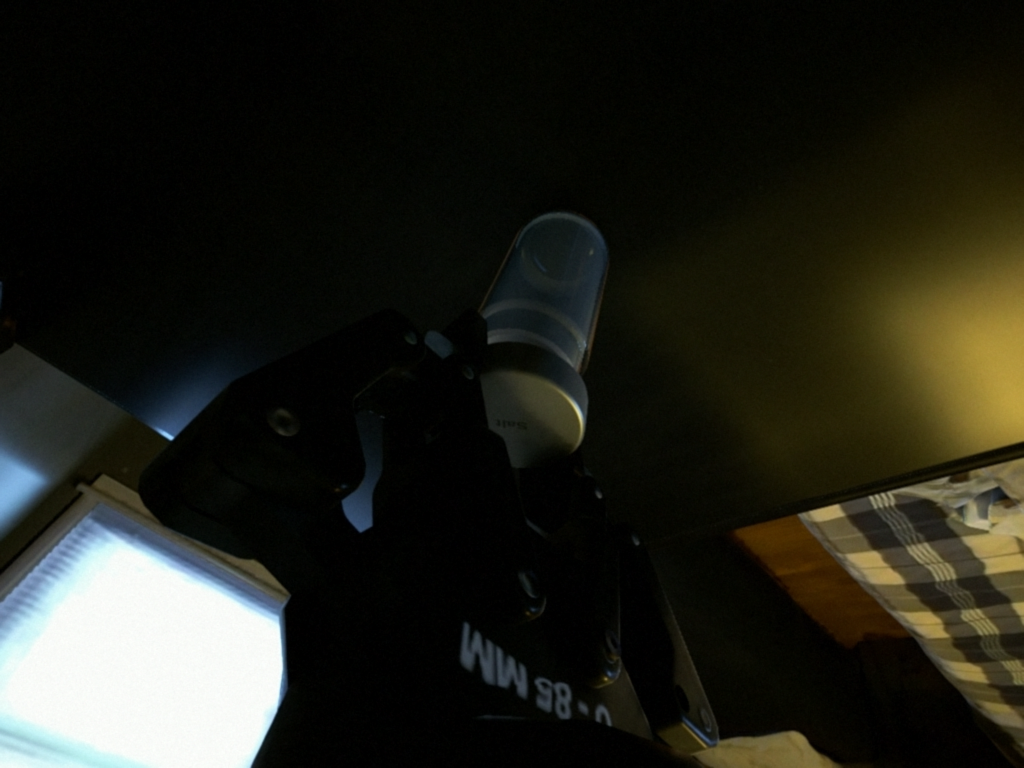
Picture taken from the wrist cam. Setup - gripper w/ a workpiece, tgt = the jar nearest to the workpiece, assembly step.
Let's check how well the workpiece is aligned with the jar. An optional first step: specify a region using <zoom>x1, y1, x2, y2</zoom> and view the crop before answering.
<zoom>400, 220, 660, 480</zoom>
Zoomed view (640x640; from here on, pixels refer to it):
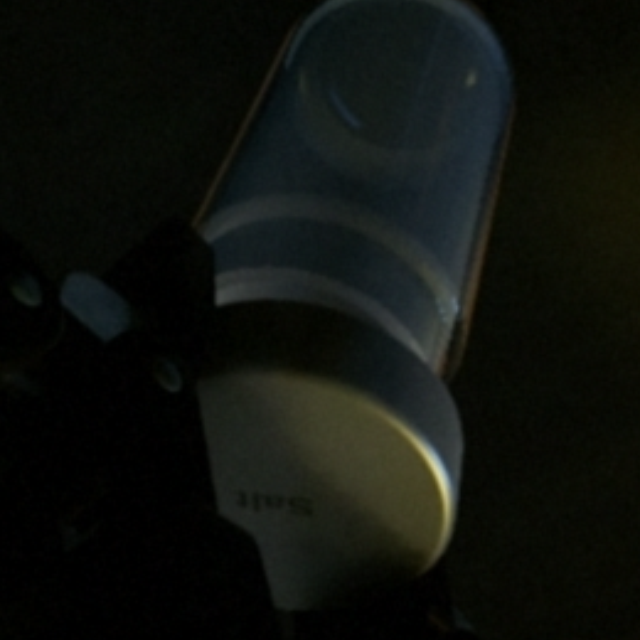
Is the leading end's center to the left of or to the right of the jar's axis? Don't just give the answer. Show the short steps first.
Leading end at [293, 430], jar at [310, 331]
Gap along the axis ≈ 19.7 mm
Pushed straight on, it lands at [324, 336]
Its miss has a component of 14.9 px right
Scale that way ≈ 6.99 px/mm
Offset = 14.9 / 6.99 = 2.1 mm
Answer: Right
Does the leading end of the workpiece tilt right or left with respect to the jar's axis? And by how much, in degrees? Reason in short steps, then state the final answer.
Leading end at [293, 430]
10 mm back along its center line: [279, 484]
If it were straight, that would be at [274, 483]
The difference has a component of 4.4 px right
At about 7.92 px/mm, that's 4.4 / 7.92 = 0.6 mm
Its tail end leans asin(0.6 / 10) = 3° that way, so its leading end points left
Answer: Left, 3°
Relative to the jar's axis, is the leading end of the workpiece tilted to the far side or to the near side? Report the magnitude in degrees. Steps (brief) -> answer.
If it were straight, the workpiece would be seen about 46° from end-on
It's seen about 45° from end-on
Its tail end leans 46 - 45 = 1° to the near side, so its leading end points to the far side
Answer: Far side, 1°
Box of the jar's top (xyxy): [172, 208, 456, 437]
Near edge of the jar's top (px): [349, 217]
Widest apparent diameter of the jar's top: 292 px
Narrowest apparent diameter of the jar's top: 219 px
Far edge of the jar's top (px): [278, 427]
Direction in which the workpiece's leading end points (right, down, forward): [0.18, -0.67, 0.72]
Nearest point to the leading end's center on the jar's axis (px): [277, 424]
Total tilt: 3°
